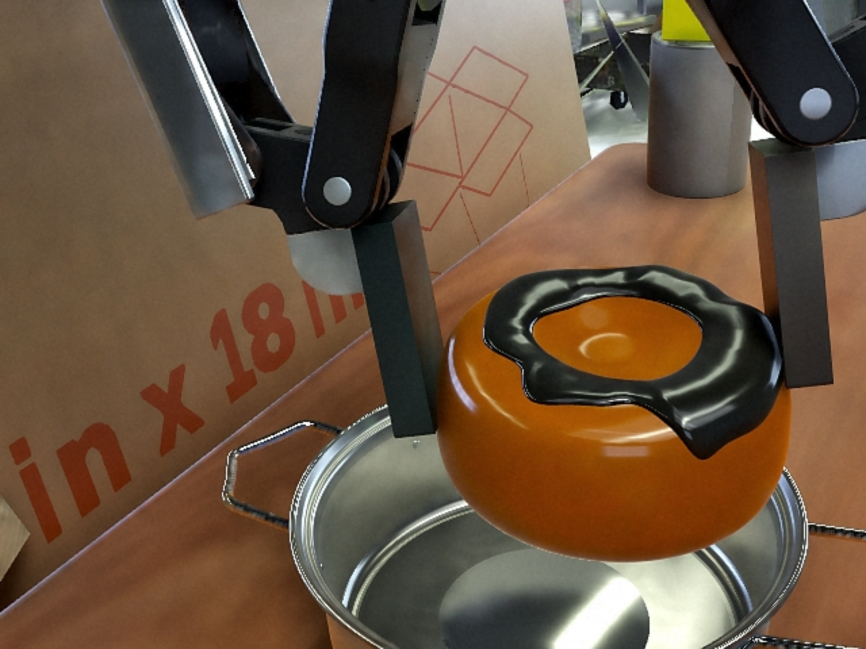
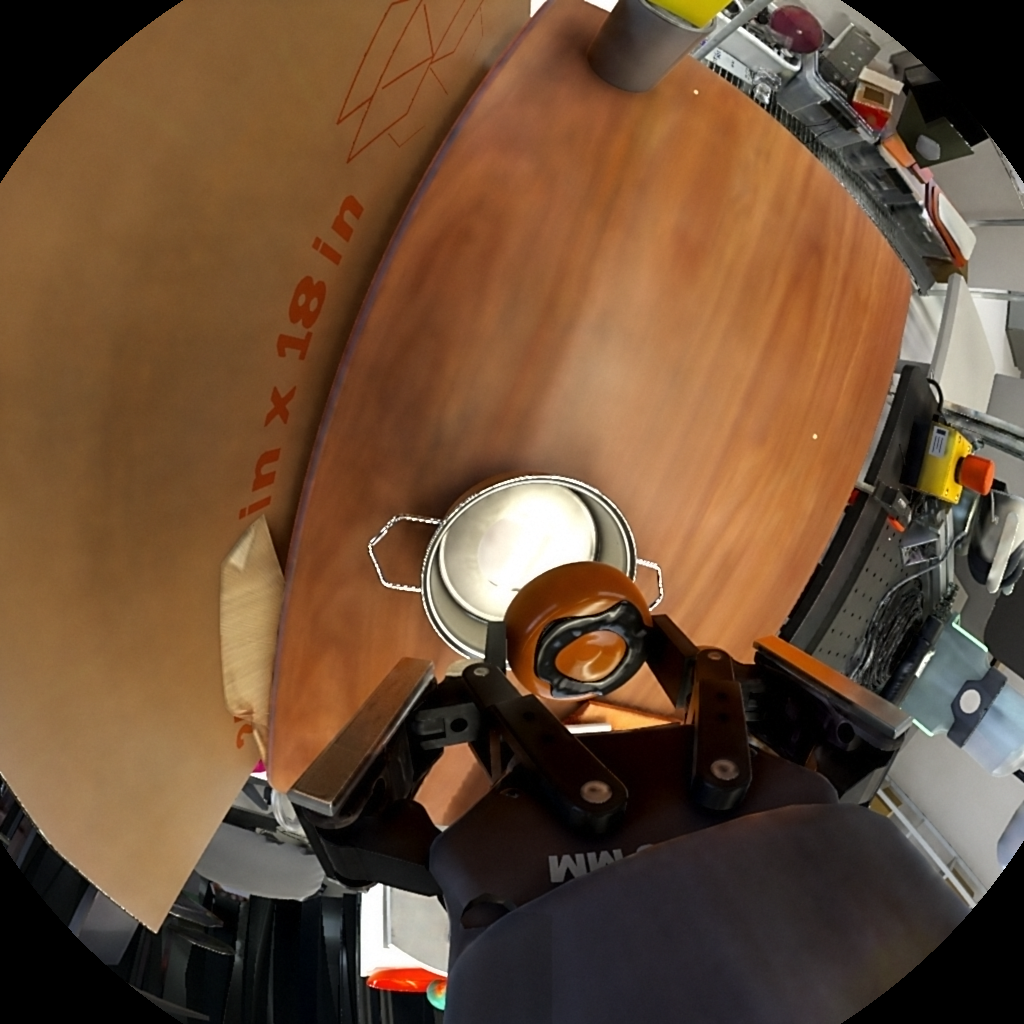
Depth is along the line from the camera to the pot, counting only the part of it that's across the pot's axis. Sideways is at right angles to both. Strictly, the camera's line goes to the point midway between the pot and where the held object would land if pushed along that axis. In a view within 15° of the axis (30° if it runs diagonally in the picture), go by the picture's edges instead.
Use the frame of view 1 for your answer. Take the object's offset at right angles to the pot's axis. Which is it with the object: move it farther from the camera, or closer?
Move it farther from the camera, 8.6 mm.
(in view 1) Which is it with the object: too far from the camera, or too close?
Too close to the camera, 8.6 mm.
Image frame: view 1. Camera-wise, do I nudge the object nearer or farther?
farther
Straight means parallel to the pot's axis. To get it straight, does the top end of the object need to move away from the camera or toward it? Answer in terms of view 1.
Away
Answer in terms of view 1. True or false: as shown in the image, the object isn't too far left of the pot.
True
